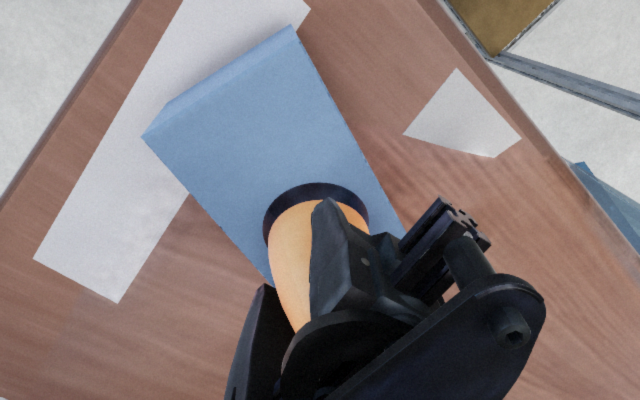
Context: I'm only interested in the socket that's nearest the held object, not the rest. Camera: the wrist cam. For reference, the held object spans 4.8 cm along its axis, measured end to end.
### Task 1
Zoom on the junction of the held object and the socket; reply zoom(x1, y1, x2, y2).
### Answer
zoom(200, 150, 380, 330)
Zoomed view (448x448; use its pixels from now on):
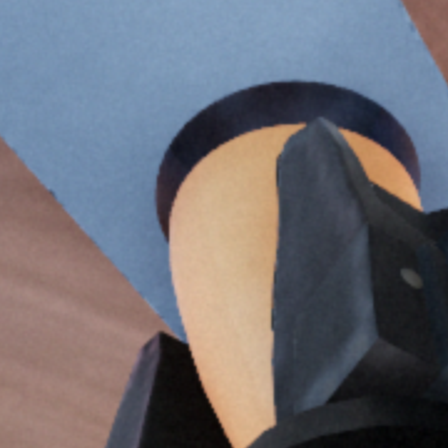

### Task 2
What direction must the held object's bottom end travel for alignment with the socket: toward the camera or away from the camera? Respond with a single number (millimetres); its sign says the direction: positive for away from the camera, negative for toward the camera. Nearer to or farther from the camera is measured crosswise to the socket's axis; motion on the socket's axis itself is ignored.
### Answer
-3.7

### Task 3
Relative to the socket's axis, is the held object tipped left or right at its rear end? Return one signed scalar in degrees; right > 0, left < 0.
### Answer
-1
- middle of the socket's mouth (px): [289, 196]
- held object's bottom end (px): [295, 224]
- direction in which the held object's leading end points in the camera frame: [-0.10, -0.51, 0.86]
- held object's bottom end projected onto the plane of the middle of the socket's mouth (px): [293, 217]
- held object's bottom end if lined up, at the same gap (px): [291, 204]
